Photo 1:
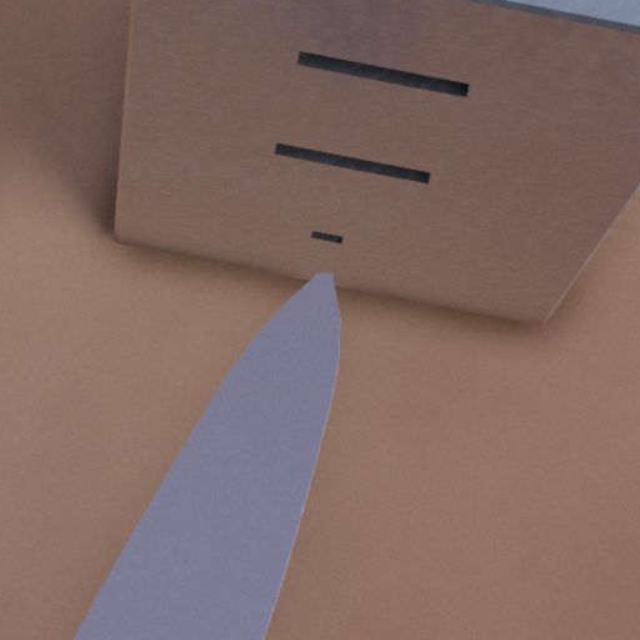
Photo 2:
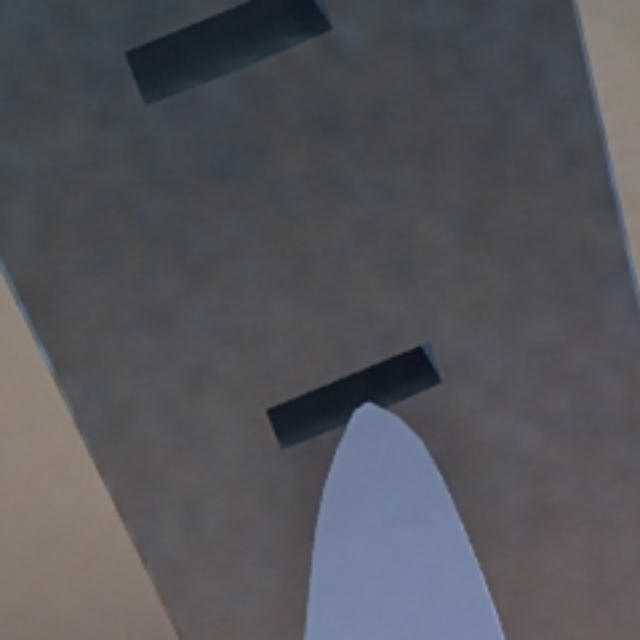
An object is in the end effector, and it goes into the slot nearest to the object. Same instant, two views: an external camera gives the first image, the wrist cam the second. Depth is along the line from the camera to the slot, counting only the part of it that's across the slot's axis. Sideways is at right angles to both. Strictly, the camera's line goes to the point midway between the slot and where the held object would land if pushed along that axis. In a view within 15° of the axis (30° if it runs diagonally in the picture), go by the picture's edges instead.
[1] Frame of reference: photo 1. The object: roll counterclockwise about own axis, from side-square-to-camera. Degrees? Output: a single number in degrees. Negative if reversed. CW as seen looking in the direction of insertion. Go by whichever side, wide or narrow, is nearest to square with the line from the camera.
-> 10
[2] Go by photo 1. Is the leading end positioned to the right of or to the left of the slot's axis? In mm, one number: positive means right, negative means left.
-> -0.5
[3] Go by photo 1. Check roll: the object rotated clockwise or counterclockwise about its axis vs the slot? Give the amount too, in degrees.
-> Counterclockwise, 9°
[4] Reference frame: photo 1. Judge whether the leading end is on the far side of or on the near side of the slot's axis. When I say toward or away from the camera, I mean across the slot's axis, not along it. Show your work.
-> Photo 1: leading end at x=328, y=272, slot at x=352, y=163
Photo 2: leading end at x=365, y=407, slot at x=355, y=396
Let g be the gap along the axis, d the offset away from photo 1's camera, and s the offset to the right in photo 1
s ≈ -0.5 mm
In photo 1 it looks 12.8 mm out along the axis: 0.97 g + 0.24 d = 12.8
In photo 2 it looks 1.3 mm out along the axis: 0.6 g + 0.8 d + 0.07 s = 1.3
Solving: g = 15.7 mm, d = -10.1 mm
So: Near side
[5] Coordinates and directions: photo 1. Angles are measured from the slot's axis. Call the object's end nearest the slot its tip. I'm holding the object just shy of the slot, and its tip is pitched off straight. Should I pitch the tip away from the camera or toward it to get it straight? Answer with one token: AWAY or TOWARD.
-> TOWARD
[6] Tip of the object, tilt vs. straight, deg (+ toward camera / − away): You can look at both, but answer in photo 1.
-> -3°
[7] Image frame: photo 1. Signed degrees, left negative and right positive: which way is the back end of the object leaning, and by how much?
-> -12°
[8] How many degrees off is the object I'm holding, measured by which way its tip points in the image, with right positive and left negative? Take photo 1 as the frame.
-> 12°
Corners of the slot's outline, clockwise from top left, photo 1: x=276, y=142, x=432, y=173, x=427, y=184, x=274, y=154
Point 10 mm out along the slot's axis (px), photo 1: x=337, y=245
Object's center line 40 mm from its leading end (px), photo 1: x=193, y=592
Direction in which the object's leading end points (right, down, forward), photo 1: [0.39, -0.89, 0.25]
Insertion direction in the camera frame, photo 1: [0.19, -0.96, 0.21]
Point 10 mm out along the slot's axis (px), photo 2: x=383, y=449
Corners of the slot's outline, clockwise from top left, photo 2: x=265, y=410, x=430, y=341, x=443, y=383, x=281, y=451
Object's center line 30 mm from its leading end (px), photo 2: x=392, y=606
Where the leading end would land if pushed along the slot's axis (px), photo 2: x=321, y=324
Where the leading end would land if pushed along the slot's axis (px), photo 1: x=352, y=142
